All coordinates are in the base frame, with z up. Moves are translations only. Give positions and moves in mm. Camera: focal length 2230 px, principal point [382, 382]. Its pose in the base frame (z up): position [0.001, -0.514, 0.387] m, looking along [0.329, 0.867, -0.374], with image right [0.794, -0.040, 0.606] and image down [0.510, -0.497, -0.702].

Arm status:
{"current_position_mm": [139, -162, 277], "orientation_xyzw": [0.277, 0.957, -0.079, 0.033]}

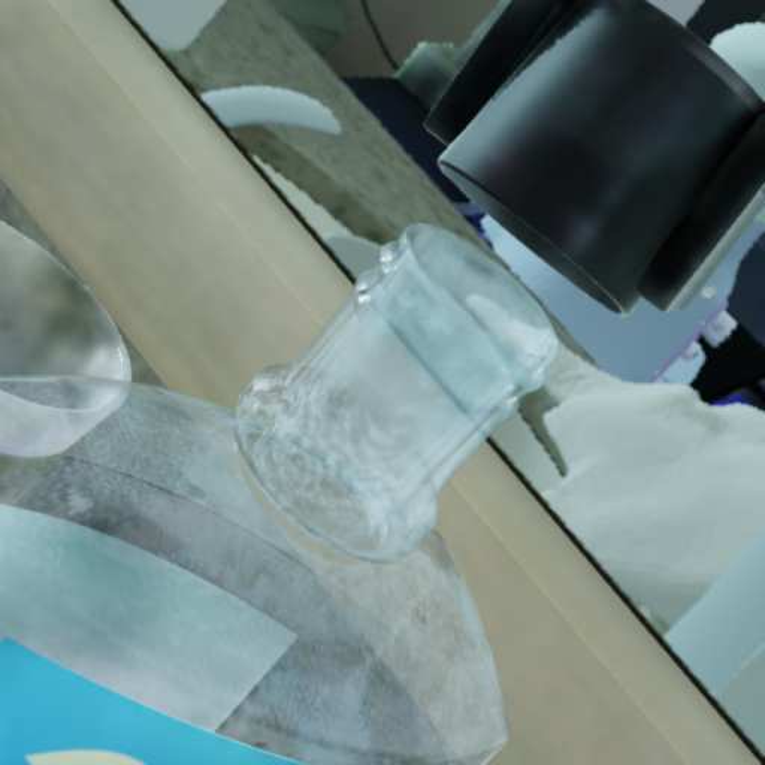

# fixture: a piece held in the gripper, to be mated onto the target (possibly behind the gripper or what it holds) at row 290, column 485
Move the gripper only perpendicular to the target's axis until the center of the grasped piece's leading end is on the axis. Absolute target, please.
[138, -165, 277]
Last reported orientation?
[0.277, 0.957, -0.079, 0.033]
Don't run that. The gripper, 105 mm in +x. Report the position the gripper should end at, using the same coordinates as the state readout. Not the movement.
[244, -162, 277]
